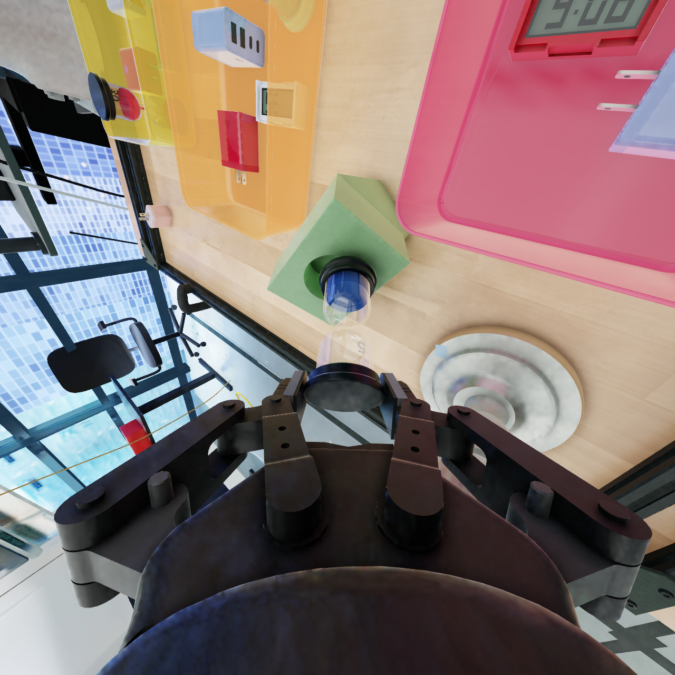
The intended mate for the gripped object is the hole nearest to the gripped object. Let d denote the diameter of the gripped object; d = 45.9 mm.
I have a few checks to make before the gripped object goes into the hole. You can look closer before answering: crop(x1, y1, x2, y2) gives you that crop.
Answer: crop(200, 110, 490, 400)
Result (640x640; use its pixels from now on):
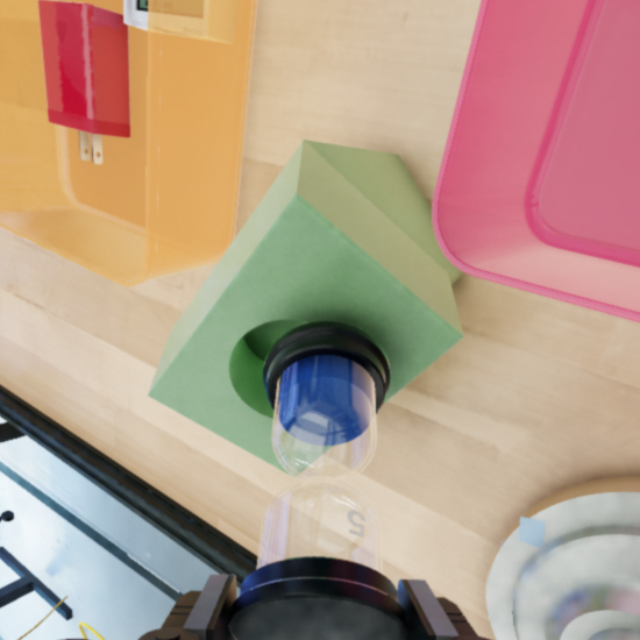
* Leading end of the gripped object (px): (326, 373)
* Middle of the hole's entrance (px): (290, 374)
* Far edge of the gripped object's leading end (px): (322, 417)
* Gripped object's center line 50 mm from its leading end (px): (322, 479)
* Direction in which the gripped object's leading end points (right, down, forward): [0.05, -0.81, 0.59]
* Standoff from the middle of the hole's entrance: 0.008 m
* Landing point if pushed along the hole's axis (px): (326, 359)
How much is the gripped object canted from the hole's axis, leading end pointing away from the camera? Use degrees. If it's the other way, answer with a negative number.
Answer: -4
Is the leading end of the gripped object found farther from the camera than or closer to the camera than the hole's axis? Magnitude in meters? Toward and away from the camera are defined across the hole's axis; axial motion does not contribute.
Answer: Closer, 0.008 m
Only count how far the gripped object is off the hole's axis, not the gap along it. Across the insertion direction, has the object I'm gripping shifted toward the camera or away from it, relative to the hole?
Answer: It has shifted toward the camera.
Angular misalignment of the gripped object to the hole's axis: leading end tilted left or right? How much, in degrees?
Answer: 0 degrees
